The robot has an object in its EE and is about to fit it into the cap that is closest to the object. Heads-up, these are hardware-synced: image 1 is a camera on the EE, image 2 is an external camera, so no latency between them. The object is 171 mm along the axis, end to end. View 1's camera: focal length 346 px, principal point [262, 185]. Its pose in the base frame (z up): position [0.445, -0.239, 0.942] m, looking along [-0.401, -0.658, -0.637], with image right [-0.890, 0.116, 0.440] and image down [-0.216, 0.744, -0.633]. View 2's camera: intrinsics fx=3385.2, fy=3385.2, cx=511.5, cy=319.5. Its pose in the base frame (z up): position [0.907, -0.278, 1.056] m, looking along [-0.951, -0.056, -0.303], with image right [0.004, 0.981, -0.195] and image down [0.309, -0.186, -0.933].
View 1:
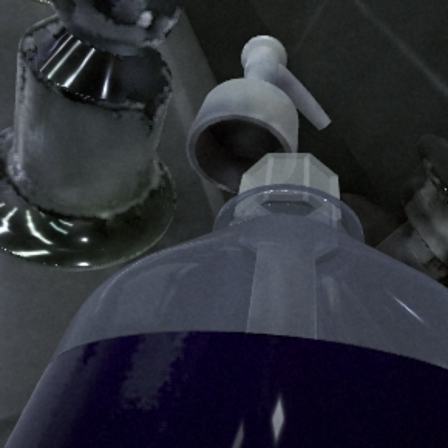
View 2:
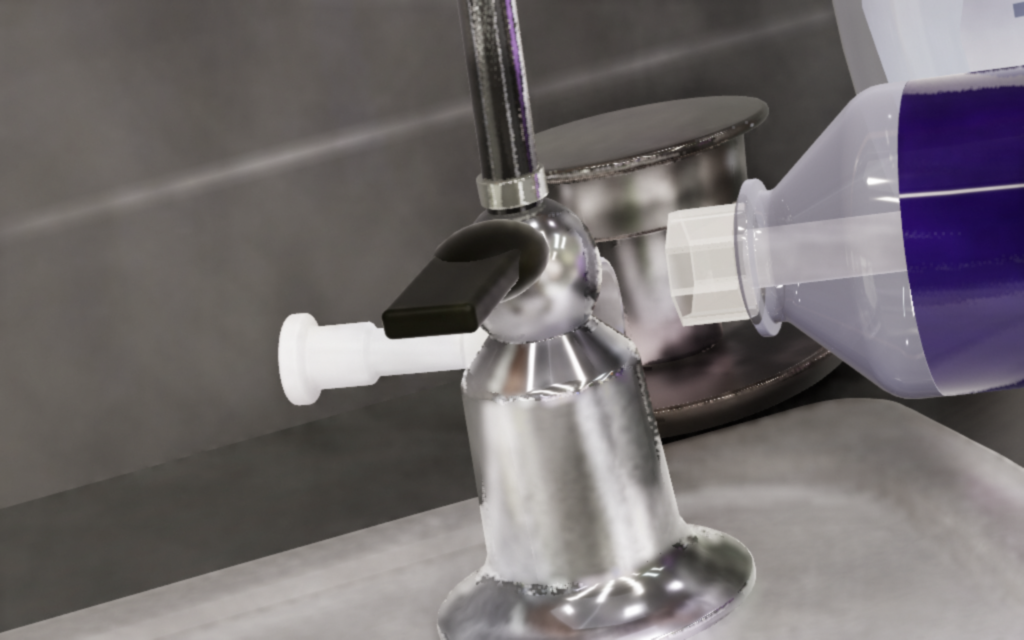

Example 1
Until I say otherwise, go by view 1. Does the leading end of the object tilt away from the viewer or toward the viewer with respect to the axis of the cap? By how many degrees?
Away, 2.7 degrees
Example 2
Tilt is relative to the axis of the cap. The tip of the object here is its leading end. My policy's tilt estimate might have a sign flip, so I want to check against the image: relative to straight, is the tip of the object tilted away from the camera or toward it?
The tip is tilted away from the camera.
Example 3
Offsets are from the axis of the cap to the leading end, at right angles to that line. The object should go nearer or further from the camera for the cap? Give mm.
Further, 3.5 mm.
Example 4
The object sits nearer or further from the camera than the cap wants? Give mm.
Nearer, 3.5 mm.
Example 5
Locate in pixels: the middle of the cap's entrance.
[240, 158]
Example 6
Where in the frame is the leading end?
[289, 189]
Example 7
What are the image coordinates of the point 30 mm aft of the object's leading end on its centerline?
[279, 353]
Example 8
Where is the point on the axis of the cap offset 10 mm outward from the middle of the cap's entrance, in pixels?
[231, 190]
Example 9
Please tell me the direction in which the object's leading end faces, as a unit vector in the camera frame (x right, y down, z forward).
[0.10, -0.67, 0.74]
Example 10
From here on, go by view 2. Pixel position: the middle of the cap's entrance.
[608, 335]
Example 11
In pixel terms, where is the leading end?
[681, 267]
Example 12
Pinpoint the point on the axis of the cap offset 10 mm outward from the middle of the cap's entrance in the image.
[672, 331]
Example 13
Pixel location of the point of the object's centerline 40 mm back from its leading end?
[940, 238]
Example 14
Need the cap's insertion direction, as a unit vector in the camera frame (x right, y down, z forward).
[-0.96, 0.06, 0.27]
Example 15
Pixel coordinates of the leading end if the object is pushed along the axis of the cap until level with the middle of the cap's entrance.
[614, 272]
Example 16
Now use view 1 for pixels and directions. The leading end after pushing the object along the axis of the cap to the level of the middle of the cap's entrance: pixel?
[293, 154]
